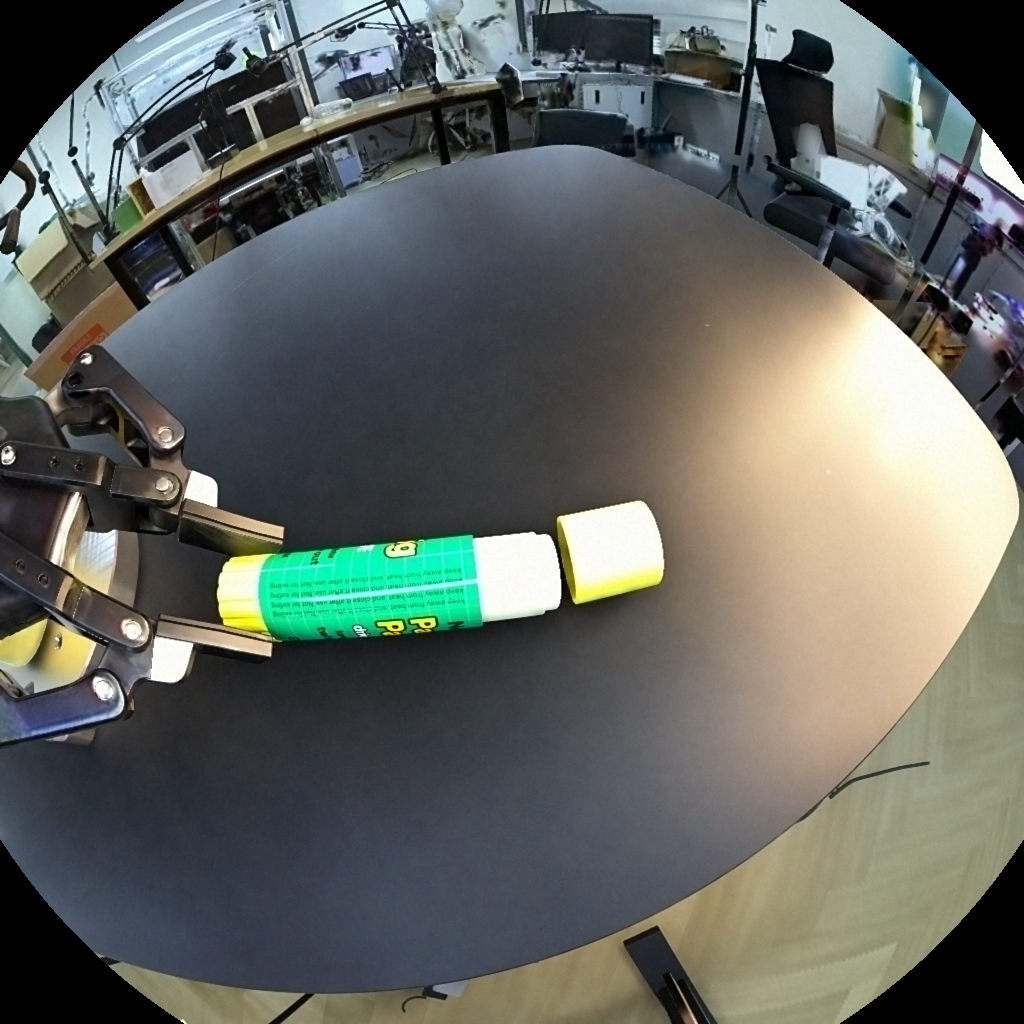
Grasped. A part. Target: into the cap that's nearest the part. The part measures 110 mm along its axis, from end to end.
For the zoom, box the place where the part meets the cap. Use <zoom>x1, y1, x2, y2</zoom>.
<zoom>170, 430, 610, 870</zoom>
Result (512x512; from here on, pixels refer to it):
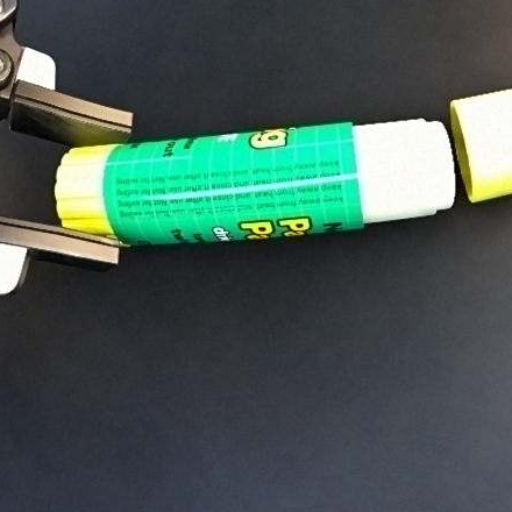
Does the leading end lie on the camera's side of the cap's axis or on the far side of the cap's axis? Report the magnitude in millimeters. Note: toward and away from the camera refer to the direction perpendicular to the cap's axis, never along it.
Hard to tell from this view: somewhere between 12 mm to the camera's side and 2 mm to the far side. I'd look again from closer, or from another side.
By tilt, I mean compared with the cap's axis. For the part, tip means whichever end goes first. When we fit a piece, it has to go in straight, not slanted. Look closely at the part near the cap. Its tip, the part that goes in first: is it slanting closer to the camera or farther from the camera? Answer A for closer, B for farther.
B
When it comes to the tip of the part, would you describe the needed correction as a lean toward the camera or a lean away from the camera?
Toward
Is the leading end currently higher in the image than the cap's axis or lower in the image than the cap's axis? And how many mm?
3 mm lower
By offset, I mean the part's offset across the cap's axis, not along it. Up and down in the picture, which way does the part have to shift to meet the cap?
Up
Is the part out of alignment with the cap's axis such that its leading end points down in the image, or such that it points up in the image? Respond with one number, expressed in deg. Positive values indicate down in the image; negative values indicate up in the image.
+4
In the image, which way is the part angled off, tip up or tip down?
Tip down
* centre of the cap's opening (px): [461, 152]
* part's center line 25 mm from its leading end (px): [356, 175]
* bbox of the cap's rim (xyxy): [451, 105, 472, 198]
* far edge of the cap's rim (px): [456, 153]
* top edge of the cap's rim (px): [451, 105]
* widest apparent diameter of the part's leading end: 87 px
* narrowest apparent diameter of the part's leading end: 17 px
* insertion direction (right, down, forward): [0.98, -0.20, 0.00]
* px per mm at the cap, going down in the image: 3.4
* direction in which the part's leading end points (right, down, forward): [0.99, -0.10, 0.12]
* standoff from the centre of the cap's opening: 6 mm
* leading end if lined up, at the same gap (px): [442, 156]
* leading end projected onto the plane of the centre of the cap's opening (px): [464, 160]
